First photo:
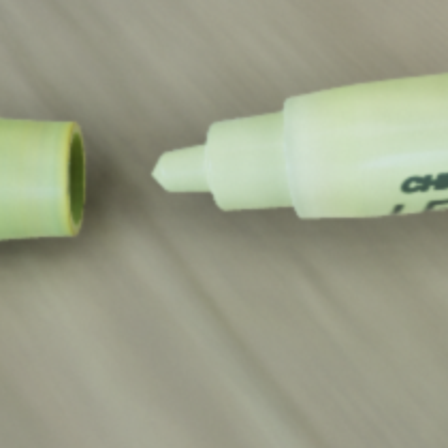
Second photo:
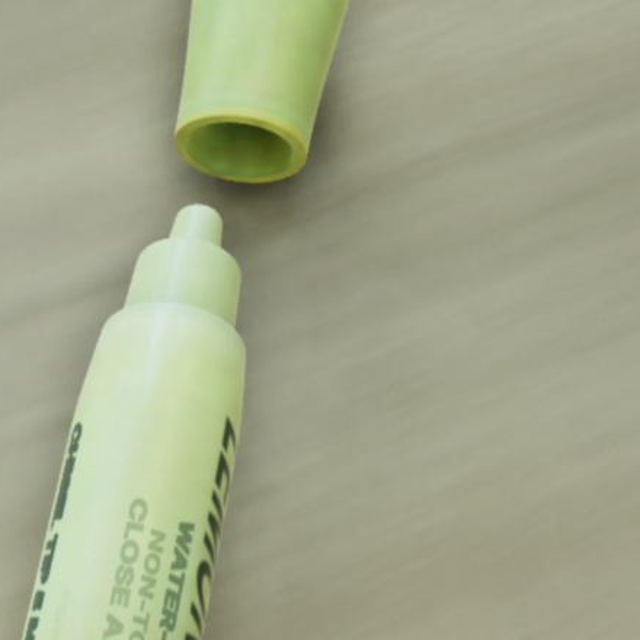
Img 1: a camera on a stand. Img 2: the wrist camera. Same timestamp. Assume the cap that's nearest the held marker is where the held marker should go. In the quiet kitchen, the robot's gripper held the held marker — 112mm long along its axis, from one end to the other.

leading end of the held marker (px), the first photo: [151, 174]
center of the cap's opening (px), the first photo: [76, 178]
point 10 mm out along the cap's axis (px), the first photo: [151, 178]
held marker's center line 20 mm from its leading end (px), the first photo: [300, 157]
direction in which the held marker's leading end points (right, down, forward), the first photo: [-0.99, 0.11, 0.03]
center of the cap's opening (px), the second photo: [239, 150]
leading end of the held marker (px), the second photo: [202, 205]
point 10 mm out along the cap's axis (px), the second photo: [223, 229]
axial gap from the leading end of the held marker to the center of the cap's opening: 10.7 mm
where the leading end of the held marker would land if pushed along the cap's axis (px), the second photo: [219, 118]
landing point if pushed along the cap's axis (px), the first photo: [67, 174]
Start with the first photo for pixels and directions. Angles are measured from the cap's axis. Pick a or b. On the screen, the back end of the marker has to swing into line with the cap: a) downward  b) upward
a
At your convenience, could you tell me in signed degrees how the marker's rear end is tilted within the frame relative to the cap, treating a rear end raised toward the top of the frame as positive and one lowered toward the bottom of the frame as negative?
+6.1°
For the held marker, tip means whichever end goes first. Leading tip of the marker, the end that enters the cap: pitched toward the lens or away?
Away
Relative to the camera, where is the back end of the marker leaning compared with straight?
Toward the camera
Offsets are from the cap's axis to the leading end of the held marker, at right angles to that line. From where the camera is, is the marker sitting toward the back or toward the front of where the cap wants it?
front
